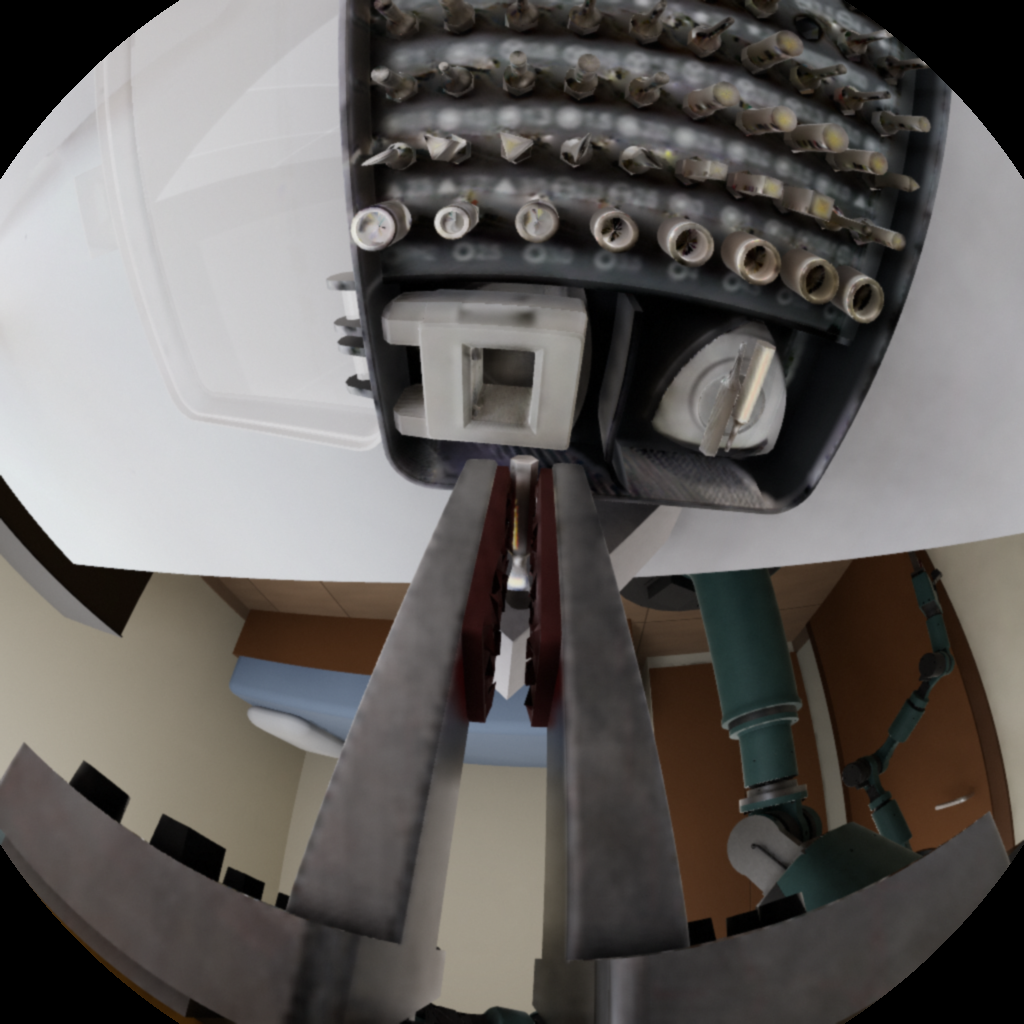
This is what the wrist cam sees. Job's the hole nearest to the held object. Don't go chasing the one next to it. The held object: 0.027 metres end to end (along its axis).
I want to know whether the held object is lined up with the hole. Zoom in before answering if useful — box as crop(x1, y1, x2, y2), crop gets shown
crop(400, 430, 650, 680)
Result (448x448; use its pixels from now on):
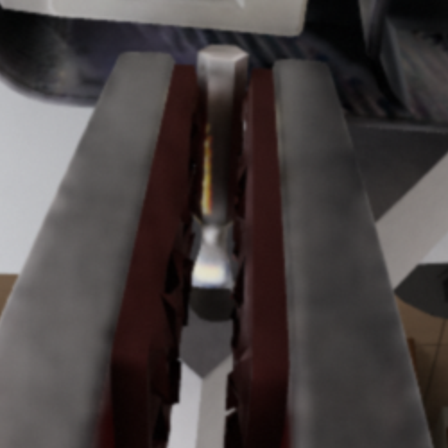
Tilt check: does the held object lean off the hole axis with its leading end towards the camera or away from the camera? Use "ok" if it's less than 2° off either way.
towards
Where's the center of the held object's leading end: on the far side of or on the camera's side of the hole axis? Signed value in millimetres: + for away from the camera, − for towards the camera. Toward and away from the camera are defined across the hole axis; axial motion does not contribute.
-0.4
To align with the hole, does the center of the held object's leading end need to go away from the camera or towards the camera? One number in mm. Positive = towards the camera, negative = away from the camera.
-0.4
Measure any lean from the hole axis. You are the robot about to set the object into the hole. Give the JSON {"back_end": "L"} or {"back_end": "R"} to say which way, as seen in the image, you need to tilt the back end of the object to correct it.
{"back_end": "R"}
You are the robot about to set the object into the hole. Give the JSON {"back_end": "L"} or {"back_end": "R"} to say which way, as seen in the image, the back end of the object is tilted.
{"back_end": "L"}
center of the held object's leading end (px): (211, 286)
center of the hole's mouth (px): (215, 298)
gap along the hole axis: 3.1 mm
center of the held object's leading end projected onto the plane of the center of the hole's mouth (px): (210, 301)
